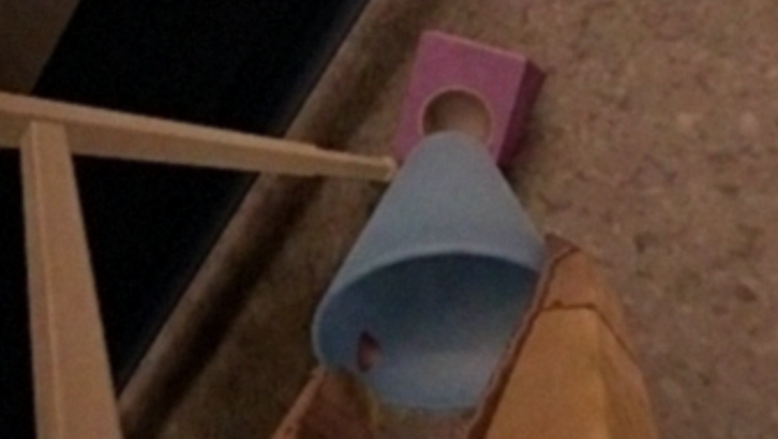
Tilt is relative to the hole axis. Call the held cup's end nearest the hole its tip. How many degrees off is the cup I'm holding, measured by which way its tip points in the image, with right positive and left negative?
-8°
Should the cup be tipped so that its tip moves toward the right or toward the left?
Its tip should move toward the right.
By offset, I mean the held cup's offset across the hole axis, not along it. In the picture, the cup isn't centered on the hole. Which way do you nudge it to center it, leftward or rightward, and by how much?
Leftward, 14.2 mm
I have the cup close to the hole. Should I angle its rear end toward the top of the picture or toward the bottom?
Top
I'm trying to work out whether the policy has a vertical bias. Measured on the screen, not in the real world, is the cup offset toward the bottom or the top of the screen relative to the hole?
Top
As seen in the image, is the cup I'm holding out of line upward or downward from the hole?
upward
